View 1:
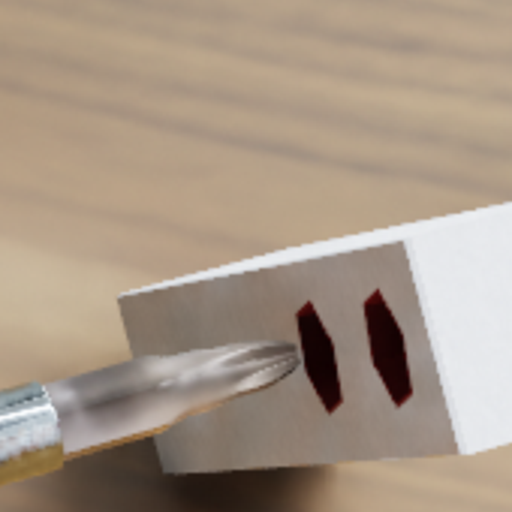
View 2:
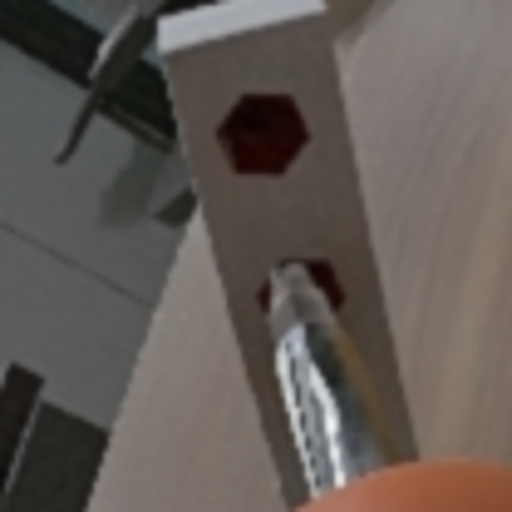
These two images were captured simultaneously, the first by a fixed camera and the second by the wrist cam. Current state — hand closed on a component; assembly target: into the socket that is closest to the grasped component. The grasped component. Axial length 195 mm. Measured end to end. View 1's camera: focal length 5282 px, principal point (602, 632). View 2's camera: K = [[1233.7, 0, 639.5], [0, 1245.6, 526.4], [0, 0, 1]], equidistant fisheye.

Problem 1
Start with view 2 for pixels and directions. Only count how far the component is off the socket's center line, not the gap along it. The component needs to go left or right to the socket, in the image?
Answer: Right
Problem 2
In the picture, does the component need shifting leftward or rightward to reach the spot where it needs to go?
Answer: It needs shifting rightward.
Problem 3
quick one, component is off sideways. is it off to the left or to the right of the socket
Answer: to the left
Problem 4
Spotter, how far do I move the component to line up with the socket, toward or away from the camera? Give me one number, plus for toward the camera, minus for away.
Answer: -5.4 mm
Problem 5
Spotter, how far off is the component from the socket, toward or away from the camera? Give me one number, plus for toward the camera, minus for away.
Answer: +5.4 mm
